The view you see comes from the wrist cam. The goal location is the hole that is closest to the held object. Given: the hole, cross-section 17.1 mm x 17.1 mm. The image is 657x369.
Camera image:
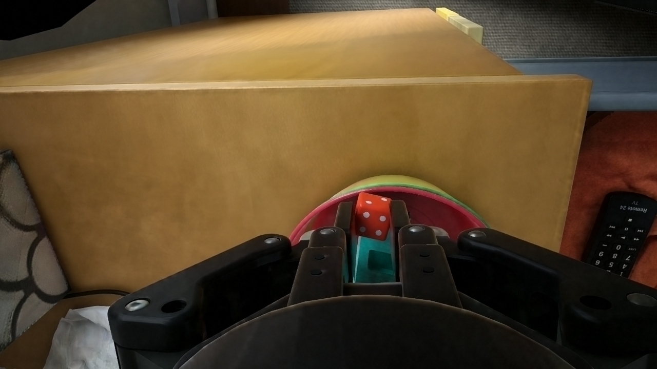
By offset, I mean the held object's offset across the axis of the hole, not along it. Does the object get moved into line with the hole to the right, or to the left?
right
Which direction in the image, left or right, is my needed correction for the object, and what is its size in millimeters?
Right, 11.4 mm
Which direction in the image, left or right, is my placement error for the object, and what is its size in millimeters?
Left, 11.4 mm
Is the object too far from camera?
No
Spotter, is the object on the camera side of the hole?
Yes
